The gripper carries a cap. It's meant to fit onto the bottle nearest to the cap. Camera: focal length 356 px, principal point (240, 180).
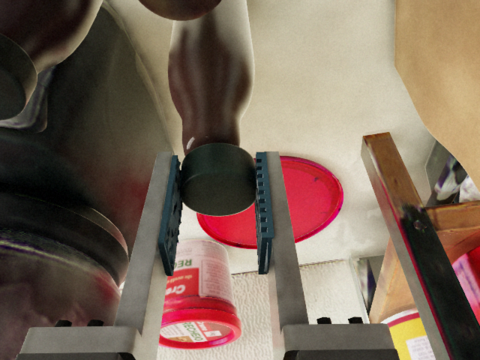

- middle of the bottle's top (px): (211, 155)
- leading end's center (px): (218, 167)
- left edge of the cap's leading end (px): (181, 167)
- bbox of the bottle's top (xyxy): [188, 138, 234, 170]
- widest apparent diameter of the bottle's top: 47 px
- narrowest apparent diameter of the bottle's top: 32 px
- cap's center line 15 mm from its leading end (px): (219, 196)
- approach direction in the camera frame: [-0.05, -0.77, 0.64]
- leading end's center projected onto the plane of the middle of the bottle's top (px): (218, 150)
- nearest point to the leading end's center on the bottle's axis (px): (211, 173)
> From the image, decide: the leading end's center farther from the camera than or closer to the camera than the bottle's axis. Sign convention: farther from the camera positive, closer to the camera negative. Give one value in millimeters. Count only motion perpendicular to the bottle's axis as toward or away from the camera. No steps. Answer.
-3.5
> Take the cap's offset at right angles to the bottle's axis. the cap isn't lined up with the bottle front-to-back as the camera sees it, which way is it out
forward, toward the camera
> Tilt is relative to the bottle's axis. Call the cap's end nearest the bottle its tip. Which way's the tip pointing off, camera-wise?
Toward the camera.
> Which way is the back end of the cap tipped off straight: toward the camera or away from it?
The back end is tipped away from the camera.
